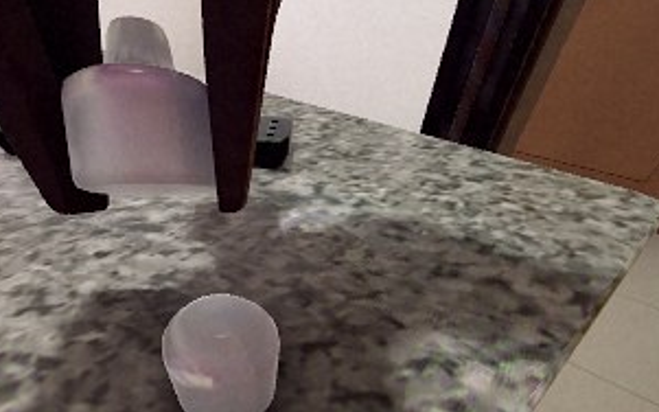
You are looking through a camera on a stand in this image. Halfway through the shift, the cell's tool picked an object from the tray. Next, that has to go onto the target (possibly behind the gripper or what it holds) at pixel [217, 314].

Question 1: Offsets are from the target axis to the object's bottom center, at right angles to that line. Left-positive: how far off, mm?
7.8 mm
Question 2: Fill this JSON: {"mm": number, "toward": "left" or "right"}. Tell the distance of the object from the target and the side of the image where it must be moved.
{"mm": 7.8, "toward": "right"}
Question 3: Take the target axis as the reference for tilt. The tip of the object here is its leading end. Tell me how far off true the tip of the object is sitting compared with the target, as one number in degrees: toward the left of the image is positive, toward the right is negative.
5°
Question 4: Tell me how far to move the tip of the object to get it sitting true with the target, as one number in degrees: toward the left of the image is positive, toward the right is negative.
-5°
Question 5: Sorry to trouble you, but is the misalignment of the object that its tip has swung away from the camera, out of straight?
No
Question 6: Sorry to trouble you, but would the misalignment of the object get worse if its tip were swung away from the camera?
No
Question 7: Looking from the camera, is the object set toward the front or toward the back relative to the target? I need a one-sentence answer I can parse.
It is set toward the front.
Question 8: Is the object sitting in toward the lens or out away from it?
in
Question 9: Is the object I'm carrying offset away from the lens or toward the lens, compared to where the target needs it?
It's offset toward the lens.
